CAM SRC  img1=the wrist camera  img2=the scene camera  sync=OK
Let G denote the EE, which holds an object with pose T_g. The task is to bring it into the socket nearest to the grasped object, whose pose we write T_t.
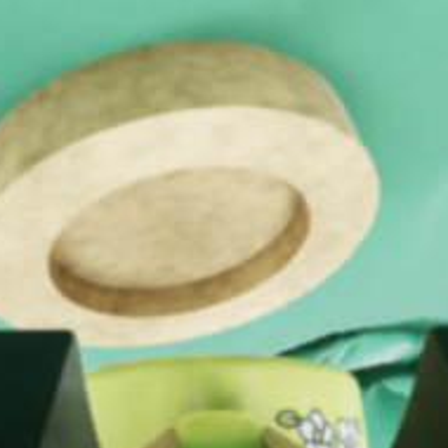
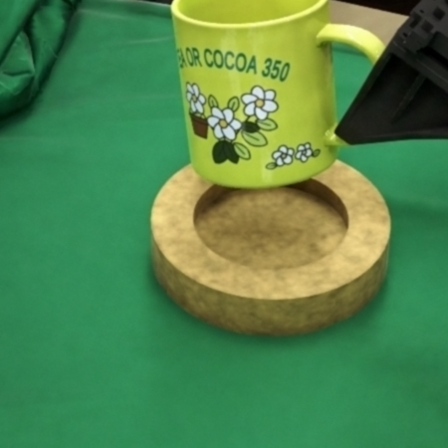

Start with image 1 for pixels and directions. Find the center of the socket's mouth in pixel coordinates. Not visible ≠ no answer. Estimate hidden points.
(182, 251)
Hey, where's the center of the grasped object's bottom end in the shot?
(213, 381)
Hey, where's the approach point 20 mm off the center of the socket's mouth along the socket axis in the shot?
(195, 306)
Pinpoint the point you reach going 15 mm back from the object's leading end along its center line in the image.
(215, 439)
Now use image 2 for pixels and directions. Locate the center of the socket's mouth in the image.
(271, 218)
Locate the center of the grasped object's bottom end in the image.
(265, 159)
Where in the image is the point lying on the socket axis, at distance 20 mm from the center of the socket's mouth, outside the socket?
(272, 191)
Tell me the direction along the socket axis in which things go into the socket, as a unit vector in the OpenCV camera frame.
[-0.04, 0.74, 0.67]
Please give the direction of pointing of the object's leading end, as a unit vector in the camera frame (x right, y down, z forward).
[0.08, 0.89, 0.46]
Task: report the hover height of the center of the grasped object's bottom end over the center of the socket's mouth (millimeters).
42.2 mm
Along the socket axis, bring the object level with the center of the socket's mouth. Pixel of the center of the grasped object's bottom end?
(263, 216)
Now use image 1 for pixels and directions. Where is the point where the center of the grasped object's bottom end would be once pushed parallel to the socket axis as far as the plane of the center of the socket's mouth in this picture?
(184, 257)
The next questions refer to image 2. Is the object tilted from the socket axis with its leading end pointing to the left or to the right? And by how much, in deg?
Right, 7°
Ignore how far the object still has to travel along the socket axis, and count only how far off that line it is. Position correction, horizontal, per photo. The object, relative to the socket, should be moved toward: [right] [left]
Right
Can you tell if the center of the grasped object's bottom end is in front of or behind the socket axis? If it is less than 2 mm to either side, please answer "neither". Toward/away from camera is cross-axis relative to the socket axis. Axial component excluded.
neither
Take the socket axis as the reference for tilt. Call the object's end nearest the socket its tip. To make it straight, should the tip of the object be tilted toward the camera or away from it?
The tip should be tilted 15° away from the camera.
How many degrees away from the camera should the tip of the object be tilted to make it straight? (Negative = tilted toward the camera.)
15°
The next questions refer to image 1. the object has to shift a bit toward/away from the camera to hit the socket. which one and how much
toward, 4.4 mm
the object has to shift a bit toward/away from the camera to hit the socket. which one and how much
toward, 4.4 mm
